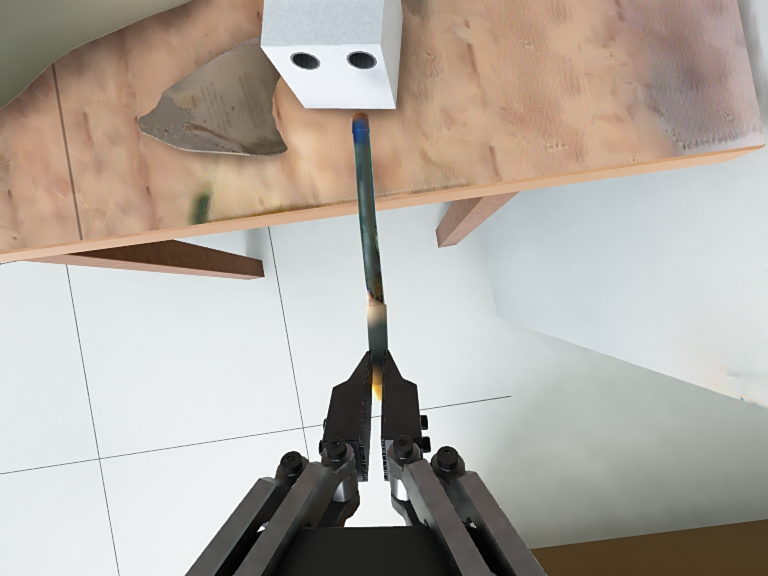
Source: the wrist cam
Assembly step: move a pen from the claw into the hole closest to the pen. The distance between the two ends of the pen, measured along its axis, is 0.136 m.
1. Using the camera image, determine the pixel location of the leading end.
(359, 114)
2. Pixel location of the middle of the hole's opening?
(361, 60)
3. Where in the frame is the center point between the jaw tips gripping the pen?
(378, 351)
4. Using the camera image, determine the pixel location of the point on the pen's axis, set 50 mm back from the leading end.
(367, 218)
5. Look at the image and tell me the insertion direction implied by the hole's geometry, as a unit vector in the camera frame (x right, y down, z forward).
[0.08, -1.00, 0.01]
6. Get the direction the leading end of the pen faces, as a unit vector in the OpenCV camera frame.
[-0.07, -1.00, 0.02]
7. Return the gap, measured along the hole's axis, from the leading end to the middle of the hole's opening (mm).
21.4 mm
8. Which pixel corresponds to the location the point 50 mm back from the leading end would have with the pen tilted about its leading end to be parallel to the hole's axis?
(351, 218)
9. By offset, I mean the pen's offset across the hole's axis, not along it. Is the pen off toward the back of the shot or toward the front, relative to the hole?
Toward the back
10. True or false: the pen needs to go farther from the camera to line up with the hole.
False
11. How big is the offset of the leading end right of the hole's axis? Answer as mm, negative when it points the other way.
+1.1
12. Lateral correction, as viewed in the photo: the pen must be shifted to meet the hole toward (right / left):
Left
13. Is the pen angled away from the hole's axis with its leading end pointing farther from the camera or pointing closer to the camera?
Farther
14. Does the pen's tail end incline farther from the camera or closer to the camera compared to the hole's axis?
Closer
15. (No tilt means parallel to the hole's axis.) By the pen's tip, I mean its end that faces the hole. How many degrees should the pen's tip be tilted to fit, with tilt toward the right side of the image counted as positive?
9°
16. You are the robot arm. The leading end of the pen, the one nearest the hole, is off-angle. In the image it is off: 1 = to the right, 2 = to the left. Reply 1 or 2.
2
